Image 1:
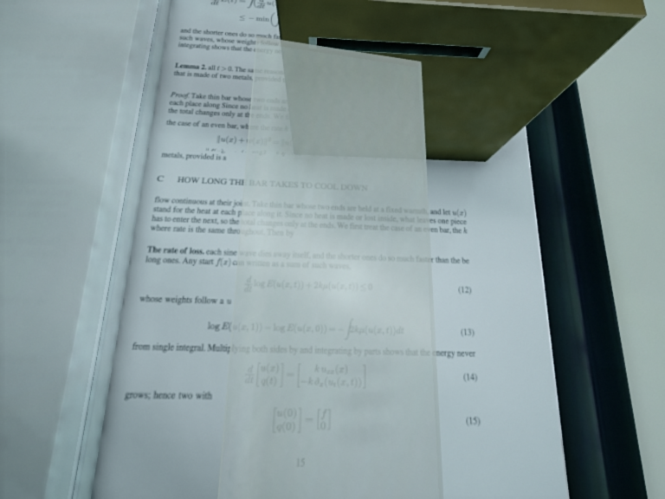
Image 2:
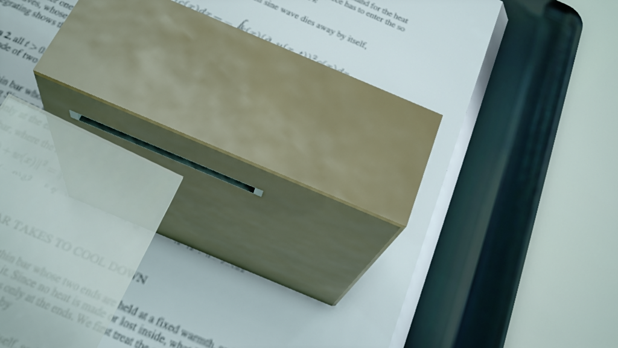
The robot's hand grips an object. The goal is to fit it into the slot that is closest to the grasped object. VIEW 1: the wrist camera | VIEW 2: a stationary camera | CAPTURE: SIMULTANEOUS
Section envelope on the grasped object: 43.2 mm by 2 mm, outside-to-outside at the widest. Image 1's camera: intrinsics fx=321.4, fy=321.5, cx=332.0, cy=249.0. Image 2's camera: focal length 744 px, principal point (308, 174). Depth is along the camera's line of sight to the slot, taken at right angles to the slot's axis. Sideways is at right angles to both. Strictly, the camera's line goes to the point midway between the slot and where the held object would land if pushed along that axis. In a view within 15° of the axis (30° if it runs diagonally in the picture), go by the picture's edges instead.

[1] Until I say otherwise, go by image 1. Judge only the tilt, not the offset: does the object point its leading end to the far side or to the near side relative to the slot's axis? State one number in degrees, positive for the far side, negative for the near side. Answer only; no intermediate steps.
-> 0.5
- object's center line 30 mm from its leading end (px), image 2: (30, 251)
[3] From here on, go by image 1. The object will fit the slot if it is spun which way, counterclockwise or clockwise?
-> counterclockwise
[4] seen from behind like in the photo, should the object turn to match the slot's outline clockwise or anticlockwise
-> anticlockwise
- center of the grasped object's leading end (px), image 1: (341, 52)
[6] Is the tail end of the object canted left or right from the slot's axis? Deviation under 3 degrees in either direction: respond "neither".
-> neither
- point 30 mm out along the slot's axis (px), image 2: (107, 267)
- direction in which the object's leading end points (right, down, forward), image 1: [0.02, -0.98, 0.22]
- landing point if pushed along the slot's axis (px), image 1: (341, 41)
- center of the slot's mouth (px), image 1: (399, 48)
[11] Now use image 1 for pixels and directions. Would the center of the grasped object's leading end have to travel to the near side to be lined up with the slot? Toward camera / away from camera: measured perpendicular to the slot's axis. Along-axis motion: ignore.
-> no
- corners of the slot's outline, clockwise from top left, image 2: (77, 113), (255, 187), (253, 193), (78, 120)
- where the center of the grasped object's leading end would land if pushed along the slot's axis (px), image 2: (103, 125)
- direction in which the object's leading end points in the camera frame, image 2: [0.34, -0.83, 0.45]
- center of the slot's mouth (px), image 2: (166, 153)
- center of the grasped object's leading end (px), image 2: (97, 137)
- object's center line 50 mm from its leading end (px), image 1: (338, 238)
